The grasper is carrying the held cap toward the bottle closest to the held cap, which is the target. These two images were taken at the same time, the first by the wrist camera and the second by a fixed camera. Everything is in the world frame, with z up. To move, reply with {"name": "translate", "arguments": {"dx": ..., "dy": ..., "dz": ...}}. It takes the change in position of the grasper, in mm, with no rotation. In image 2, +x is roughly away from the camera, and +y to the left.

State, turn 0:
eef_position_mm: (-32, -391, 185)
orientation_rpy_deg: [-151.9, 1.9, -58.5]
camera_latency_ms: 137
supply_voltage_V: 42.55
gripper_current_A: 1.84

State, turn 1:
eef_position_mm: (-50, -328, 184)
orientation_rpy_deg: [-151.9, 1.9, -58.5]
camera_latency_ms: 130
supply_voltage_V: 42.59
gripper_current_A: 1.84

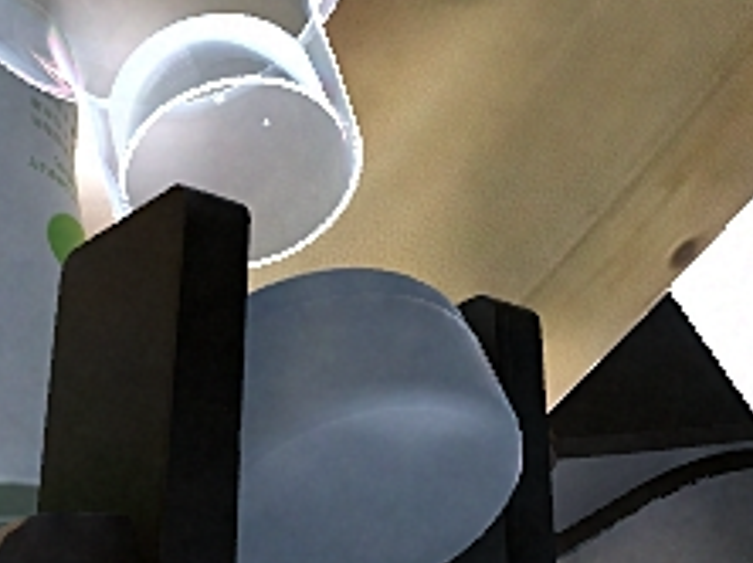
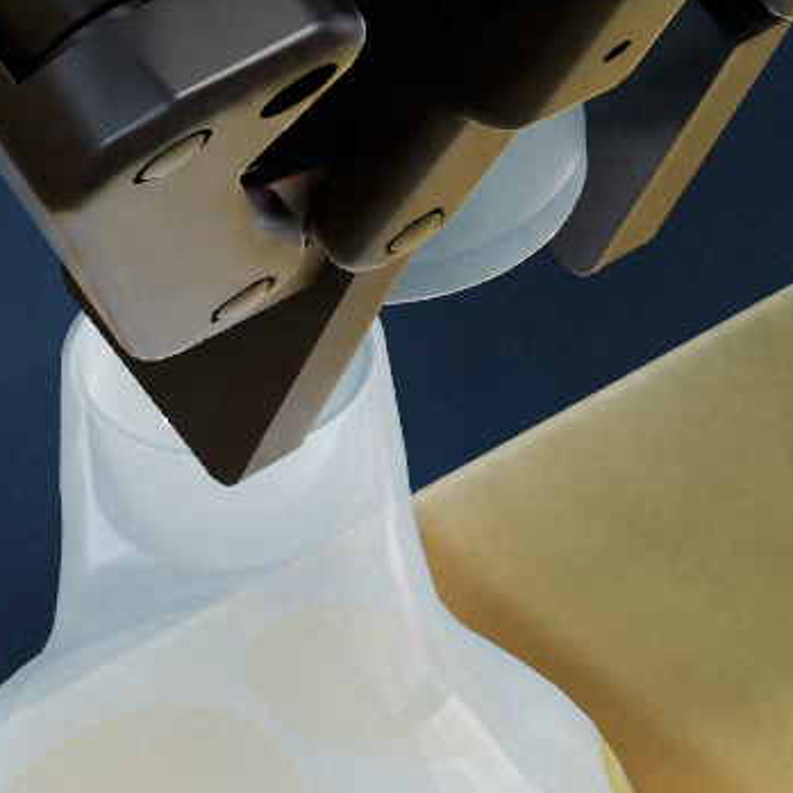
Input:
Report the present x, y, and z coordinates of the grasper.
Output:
(-50, -328, 184)
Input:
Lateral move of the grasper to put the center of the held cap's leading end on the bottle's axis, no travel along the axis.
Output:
{"name": "translate", "arguments": {"dx": 2, "dy": 13, "dz": 0}}
